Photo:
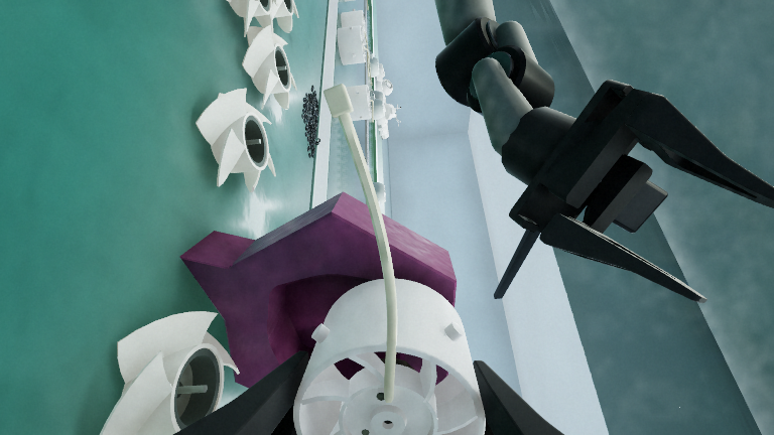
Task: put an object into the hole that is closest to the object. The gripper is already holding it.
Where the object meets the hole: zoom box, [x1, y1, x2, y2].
[170, 45, 560, 435]
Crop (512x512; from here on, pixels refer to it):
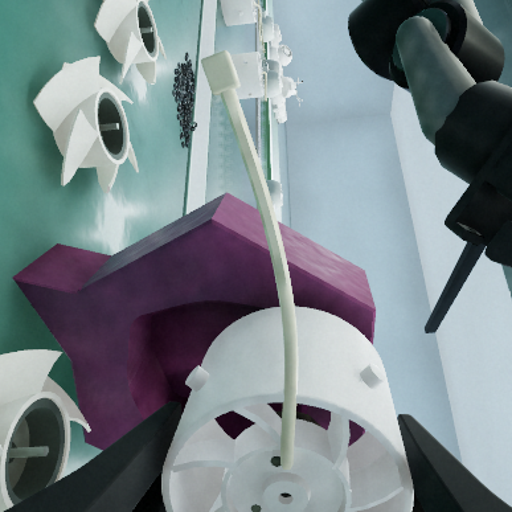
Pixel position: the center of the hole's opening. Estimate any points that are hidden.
(219, 382)
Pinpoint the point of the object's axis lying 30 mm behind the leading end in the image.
(286, 485)
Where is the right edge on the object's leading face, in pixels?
(385, 405)
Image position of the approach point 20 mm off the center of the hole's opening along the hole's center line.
(204, 437)
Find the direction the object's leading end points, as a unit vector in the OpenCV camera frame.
[0.06, -0.31, 0.95]
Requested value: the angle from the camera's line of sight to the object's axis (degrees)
38°
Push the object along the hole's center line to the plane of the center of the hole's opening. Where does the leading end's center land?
(292, 377)
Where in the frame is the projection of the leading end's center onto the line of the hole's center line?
(215, 395)
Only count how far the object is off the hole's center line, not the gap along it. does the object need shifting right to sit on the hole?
no
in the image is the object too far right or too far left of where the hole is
too far right
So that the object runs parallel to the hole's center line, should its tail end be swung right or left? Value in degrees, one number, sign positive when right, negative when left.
1
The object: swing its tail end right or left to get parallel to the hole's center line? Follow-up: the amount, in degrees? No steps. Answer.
right, 1°
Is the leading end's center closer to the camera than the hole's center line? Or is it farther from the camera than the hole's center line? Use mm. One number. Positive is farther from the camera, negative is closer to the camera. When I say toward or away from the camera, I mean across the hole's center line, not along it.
-5.4
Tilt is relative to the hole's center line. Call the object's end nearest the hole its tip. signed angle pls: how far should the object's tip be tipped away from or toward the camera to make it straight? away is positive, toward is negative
-2°
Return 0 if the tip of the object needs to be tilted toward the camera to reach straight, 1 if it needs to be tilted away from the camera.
0
